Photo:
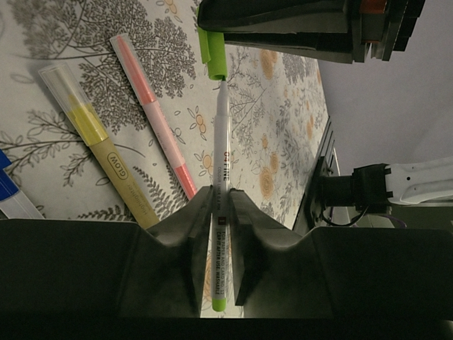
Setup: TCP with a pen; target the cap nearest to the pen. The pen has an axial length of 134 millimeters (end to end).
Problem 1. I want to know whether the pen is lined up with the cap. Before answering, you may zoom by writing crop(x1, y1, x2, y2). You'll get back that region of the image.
crop(160, 40, 260, 140)
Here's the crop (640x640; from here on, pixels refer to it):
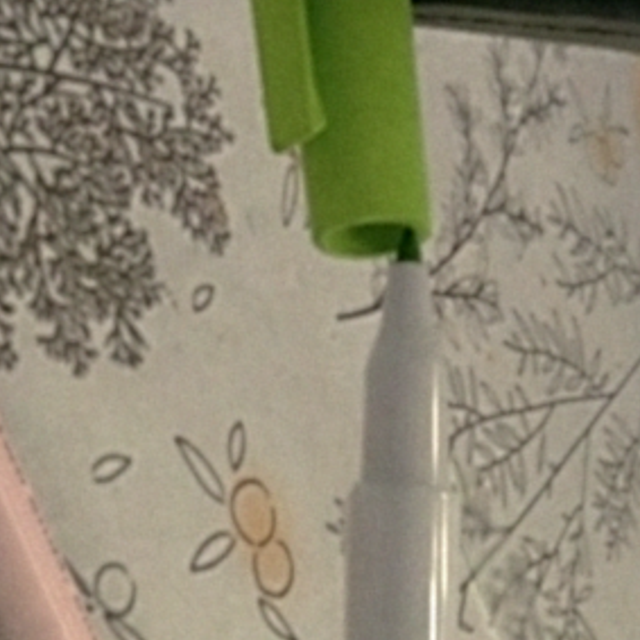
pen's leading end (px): (409, 228)
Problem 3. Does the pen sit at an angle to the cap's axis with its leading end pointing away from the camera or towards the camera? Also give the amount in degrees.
0°
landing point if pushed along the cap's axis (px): (409, 222)
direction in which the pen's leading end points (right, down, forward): [0.02, -1.00, -0.02]
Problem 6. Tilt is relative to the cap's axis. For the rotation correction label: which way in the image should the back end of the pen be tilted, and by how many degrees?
Right, 8°
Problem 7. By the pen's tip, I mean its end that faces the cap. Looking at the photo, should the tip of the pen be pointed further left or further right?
It should be pointed further left.
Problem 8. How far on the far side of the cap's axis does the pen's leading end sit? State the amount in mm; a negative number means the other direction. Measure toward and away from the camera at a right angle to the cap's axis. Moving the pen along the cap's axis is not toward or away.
-3.1
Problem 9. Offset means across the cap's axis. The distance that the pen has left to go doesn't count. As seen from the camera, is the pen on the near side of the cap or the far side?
near
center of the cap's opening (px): (372, 238)
